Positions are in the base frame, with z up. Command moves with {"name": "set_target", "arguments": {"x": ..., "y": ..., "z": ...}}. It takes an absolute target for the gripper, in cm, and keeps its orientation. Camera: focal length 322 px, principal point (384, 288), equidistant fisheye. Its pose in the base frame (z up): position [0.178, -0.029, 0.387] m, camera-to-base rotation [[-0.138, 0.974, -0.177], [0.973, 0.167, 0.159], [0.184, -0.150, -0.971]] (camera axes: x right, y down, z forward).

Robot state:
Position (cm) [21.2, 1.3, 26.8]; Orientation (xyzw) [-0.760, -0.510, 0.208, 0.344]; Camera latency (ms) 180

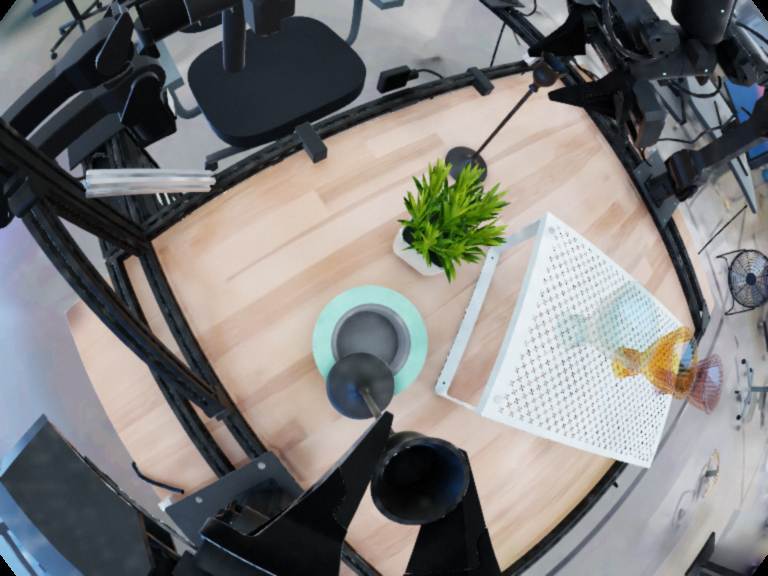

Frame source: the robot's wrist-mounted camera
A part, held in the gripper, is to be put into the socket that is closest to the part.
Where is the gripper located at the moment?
[21.2, 1.3, 26.8]

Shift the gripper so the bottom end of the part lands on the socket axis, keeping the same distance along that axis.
{"name": "set_target", "arguments": {"x": 16.7, "y": 1.9, "z": 26.8}}

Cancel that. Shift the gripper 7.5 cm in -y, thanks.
{"name": "set_target", "arguments": {"x": 21.2, "y": -6.2, "z": 26.8}}
